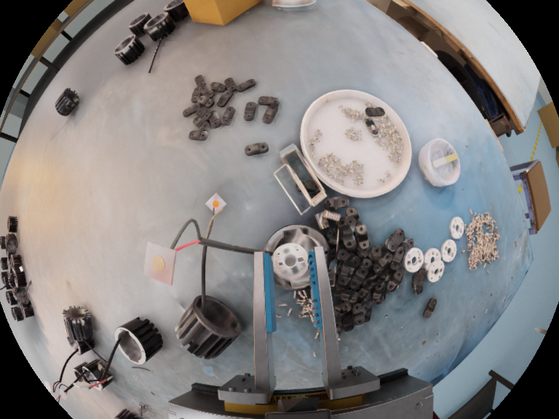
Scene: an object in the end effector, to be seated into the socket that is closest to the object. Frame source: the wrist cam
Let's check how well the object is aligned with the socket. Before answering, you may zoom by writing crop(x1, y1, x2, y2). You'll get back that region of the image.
crop(220, 180, 350, 310)
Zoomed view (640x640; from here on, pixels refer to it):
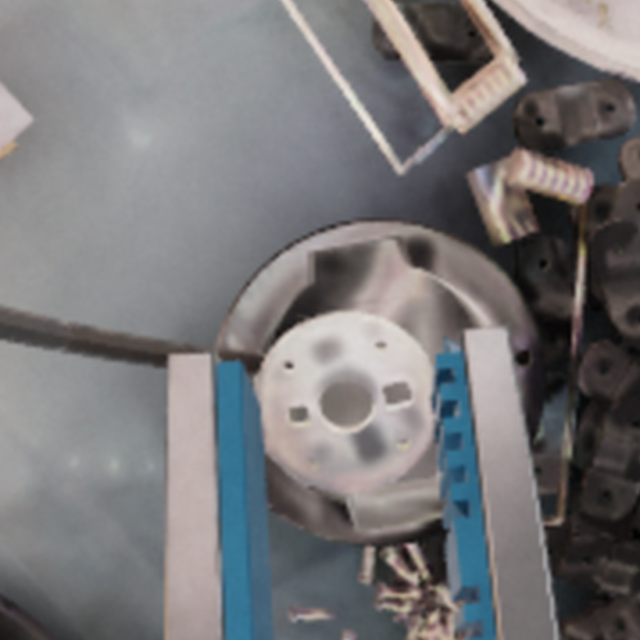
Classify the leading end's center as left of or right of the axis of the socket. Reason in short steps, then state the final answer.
Leading end at [346, 401], socket at [379, 387]
Gap along the axis ≈ 10.9 mm
Pushed straight in, it lands at [346, 390]
Its miss has a component of 32.4 px left
Scale that way ≈ 6.69 px/mm
Offset = 32.4 / 6.69 = 4.8 mm
Final answer: left
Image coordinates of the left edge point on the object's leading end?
[254, 401]
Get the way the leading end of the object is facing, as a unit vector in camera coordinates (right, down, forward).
[0.05, -0.02, 1.00]
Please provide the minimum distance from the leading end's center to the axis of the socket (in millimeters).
4.9 mm
